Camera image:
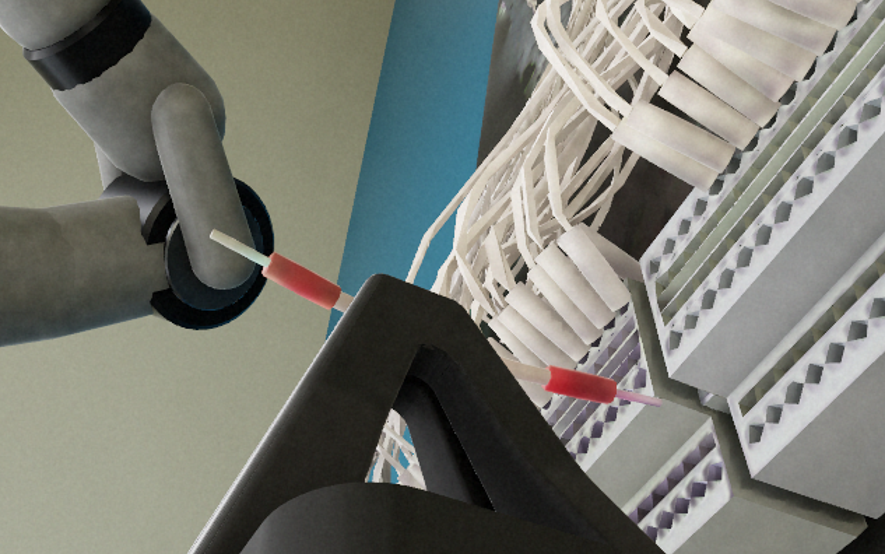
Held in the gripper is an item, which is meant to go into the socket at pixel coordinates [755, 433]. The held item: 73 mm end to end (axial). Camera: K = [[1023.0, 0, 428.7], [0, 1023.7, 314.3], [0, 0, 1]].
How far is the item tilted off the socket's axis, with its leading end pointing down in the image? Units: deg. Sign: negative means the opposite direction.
1
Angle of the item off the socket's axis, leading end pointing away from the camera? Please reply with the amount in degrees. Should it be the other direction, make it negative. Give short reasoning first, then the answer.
If it were straight, the item would be seen about 60° from end-on
It's seen about 56° from end-on
Its back end leans 60 - 56 = 4° towards the camera, so its leading end points away from the camera
Answer: 4
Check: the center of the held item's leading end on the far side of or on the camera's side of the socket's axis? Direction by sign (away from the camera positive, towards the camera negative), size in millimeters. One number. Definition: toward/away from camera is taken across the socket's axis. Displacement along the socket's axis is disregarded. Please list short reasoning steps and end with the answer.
Leading end at (660, 403), socket at (755, 433)
Gap along the axis ≈ 22.4 mm
Pushed straight in, it lands at (778, 444)
Its miss has a component of 24.9 px towards the camera
Scale that way ≈ 3.76 px/mm
Offset = 24.9 / 3.76 = 6.6 mm
Answer: -6.6
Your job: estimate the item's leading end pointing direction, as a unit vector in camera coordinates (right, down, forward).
[0.88, 0.33, 0.35]
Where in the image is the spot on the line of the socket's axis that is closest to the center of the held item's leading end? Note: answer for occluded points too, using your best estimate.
(641, 394)
